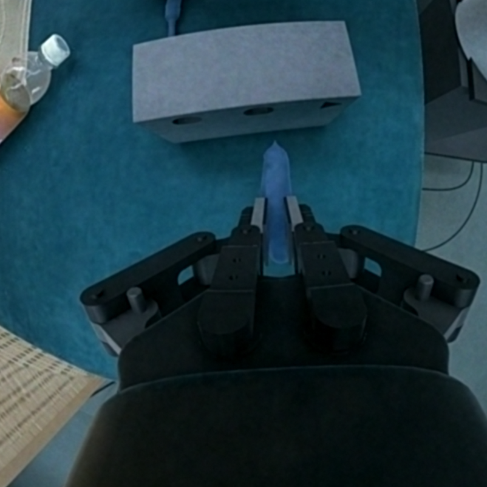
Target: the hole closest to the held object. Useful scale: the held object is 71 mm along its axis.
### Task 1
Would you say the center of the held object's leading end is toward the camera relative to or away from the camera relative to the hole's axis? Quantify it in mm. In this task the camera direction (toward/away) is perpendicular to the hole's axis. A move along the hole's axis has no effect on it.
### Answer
Unclear from this view: somewhere between 2.0 mm toward and 8.0 mm away. A closer look or another angle would help.
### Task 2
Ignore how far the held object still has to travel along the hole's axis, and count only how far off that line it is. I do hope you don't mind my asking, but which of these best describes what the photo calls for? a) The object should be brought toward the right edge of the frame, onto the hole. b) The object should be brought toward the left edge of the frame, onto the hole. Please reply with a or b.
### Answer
b
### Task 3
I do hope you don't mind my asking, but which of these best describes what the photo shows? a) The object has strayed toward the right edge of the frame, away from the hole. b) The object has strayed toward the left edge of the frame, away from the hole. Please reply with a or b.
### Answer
a
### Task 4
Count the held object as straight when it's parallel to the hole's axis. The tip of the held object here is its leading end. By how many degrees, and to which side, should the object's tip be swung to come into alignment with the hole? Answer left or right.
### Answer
6 degrees, left
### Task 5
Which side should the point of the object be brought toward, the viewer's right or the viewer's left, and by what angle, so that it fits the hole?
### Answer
The viewer's left, 6°
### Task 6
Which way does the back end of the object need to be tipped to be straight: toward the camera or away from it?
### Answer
The back end needs to be tipped away from the camera.
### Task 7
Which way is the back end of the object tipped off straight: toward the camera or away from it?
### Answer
The back end is tipped toward the camera.
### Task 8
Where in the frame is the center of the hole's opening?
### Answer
(259, 111)
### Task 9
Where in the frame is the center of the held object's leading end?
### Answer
(274, 140)
